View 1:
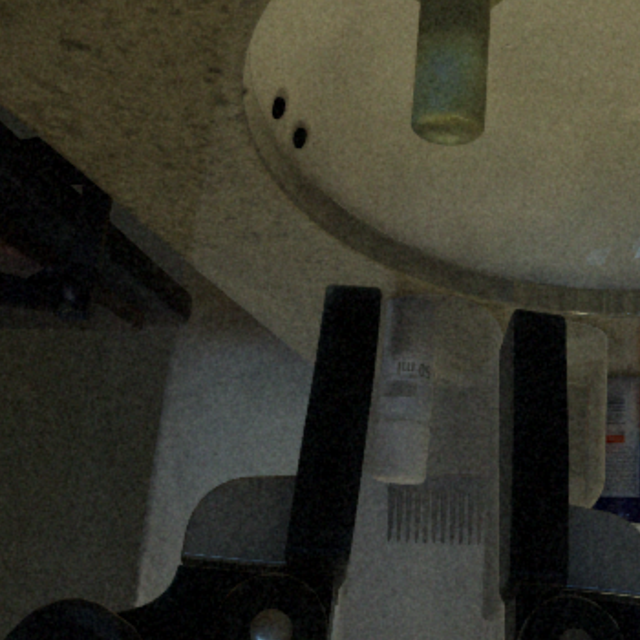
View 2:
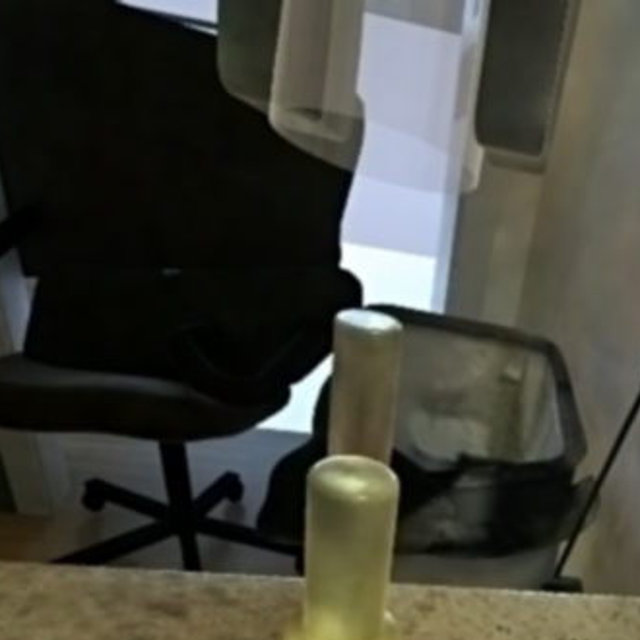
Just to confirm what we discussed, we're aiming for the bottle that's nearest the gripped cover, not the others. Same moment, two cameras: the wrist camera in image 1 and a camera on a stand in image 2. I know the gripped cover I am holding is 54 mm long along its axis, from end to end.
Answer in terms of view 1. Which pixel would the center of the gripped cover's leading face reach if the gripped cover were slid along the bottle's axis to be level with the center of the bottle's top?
(446, 124)

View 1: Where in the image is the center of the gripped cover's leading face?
(430, 337)

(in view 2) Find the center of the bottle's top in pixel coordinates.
(354, 474)

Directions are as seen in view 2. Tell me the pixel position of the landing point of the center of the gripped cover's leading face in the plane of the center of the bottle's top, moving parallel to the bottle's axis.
(357, 464)

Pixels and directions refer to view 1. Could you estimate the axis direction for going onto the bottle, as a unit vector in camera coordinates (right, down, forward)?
[0.06, -0.95, 0.32]

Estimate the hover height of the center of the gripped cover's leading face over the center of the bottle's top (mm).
35.7 mm

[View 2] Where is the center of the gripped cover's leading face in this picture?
(376, 155)

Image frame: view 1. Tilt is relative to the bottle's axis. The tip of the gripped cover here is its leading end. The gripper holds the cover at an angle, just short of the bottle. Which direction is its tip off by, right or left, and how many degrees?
Left, 2 degrees

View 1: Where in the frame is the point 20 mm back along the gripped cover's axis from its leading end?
(426, 455)

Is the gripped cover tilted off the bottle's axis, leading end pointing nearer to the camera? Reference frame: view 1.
No

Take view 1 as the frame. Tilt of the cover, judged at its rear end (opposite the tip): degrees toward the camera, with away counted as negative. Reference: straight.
21°

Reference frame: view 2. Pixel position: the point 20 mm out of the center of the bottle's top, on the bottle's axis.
(363, 319)

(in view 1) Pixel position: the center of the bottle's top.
(447, 132)

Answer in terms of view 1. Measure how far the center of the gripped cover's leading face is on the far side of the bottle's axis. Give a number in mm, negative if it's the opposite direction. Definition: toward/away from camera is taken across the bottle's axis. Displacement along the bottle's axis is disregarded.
-2.7

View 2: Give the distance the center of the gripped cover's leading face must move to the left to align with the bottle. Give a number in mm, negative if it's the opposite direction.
0.3
